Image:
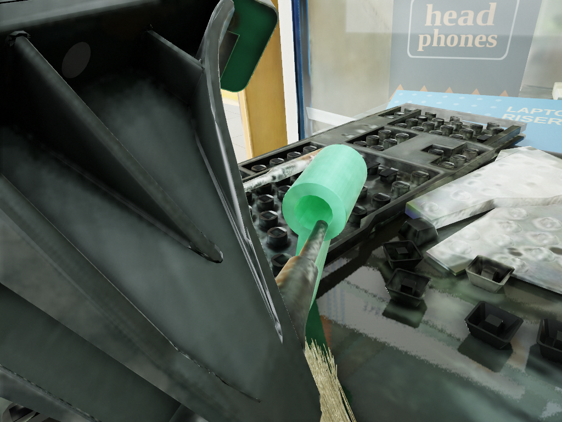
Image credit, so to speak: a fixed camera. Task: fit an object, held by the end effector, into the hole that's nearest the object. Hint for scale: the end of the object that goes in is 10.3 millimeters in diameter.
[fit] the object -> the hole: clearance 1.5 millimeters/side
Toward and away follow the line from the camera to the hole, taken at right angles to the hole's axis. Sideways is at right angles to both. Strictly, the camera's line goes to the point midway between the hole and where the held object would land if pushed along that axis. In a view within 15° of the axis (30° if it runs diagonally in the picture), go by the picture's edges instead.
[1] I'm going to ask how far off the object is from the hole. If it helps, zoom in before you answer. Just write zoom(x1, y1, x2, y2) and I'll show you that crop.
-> zoom(260, 170, 380, 290)
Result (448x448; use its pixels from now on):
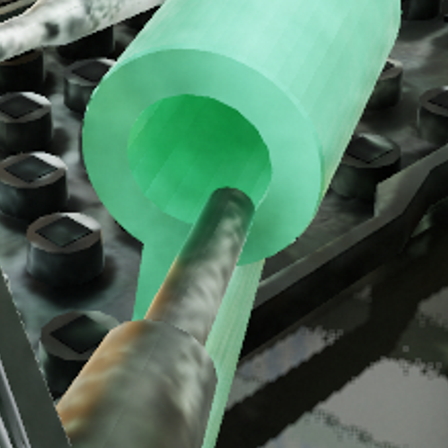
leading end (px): x=230, y=208
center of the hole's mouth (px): x=198, y=161
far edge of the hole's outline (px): x=167, y=214
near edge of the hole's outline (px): x=230, y=105
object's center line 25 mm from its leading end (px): x=149, y=386
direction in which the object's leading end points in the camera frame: [0.32, -0.49, 0.81]
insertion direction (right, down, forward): [0.36, -0.47, 0.81]
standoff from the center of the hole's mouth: 2.9 mm
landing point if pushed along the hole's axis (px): x=239, y=192
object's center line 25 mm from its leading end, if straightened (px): x=135, y=379
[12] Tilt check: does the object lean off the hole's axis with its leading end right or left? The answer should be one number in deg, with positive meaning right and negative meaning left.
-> -2.7
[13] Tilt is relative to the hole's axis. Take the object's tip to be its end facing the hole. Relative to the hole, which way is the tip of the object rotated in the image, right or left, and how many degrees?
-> Left, 2.7 degrees
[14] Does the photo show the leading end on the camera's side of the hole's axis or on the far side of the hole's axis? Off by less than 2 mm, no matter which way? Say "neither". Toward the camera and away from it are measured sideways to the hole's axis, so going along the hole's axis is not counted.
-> neither
